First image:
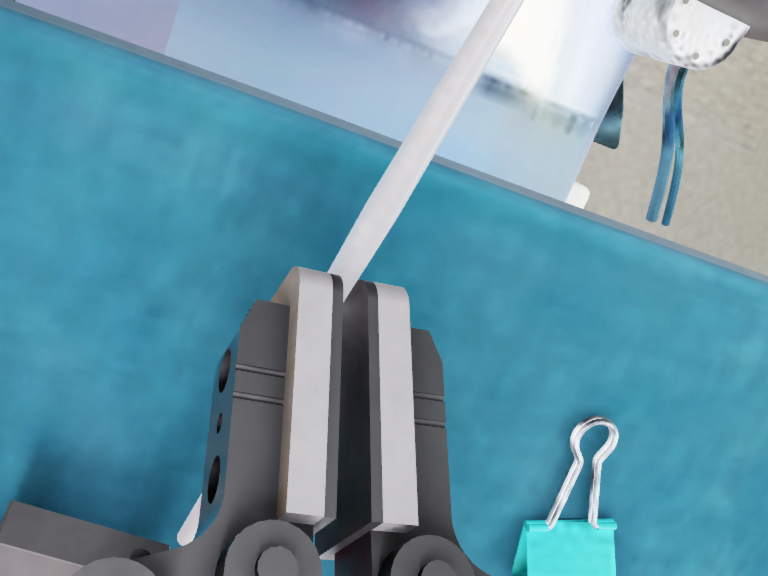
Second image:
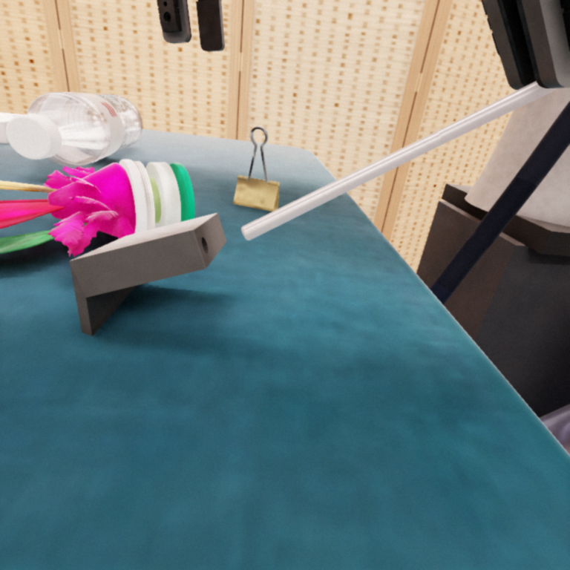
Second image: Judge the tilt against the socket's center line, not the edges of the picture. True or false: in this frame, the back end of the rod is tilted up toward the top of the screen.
True
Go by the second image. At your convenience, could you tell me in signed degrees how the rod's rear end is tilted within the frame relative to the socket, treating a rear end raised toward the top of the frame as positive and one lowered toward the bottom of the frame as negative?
+12°
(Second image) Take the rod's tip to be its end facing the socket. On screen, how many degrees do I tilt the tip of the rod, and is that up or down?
12°, up
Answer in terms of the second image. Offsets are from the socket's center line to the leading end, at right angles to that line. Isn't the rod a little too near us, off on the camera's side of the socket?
Yes
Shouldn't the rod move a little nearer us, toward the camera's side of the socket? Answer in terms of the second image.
No
